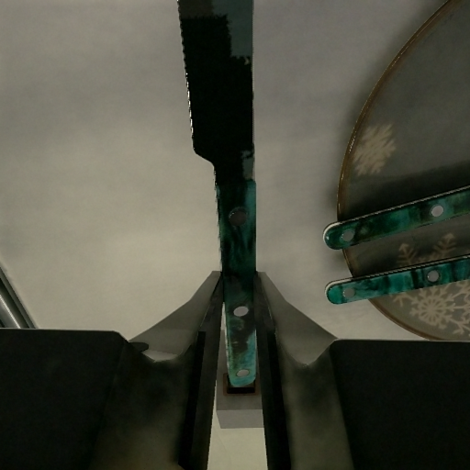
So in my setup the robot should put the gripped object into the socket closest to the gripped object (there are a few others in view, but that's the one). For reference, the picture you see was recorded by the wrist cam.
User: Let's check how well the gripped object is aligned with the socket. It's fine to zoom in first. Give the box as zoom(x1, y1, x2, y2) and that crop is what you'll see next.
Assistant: zoom(190, 290, 300, 400)
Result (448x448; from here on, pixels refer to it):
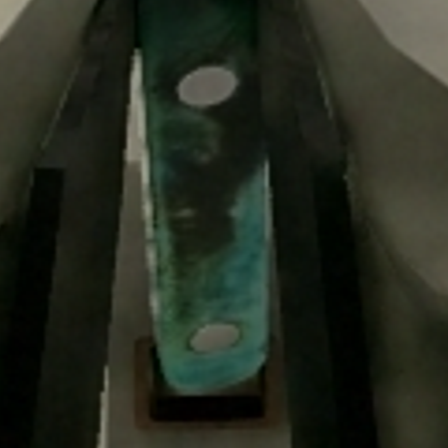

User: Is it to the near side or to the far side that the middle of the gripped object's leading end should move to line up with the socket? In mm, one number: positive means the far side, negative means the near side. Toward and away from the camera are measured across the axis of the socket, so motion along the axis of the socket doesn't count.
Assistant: -1.7

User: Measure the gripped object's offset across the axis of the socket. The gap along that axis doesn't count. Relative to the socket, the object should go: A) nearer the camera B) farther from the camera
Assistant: A

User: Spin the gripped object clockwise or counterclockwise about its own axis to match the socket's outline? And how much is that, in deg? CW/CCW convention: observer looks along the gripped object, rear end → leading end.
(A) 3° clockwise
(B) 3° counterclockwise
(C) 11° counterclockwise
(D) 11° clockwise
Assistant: D

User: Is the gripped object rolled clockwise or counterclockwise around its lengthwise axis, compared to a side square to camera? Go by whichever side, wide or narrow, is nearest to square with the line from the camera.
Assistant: counterclockwise

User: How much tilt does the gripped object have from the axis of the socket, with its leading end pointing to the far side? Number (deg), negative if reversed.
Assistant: -13

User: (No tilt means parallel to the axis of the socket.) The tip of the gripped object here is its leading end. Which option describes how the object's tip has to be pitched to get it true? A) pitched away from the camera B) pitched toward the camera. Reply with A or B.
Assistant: A

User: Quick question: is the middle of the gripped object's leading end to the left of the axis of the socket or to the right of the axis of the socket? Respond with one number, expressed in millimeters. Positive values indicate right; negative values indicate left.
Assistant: 0.5

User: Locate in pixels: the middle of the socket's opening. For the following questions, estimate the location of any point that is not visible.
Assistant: (206, 381)

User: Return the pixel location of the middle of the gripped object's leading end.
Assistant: (210, 364)

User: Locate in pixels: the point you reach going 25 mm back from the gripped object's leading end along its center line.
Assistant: (206, 251)

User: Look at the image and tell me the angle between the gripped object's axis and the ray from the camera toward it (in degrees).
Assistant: 29

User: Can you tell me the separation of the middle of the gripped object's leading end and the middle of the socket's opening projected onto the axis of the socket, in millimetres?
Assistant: 0.9

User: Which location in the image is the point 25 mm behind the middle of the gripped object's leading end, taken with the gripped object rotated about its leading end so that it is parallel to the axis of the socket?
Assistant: (207, 297)

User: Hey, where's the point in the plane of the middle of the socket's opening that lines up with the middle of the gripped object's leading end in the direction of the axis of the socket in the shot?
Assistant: (210, 366)
